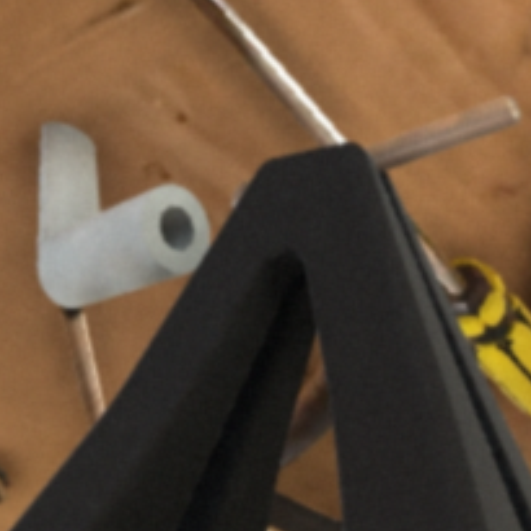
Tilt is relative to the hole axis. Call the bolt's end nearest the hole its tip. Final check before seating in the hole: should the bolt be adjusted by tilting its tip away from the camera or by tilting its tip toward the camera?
It should be adjusted by tilting its tip 13.7° away from the camera.
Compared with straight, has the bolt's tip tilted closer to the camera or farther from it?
Closer to the camera.
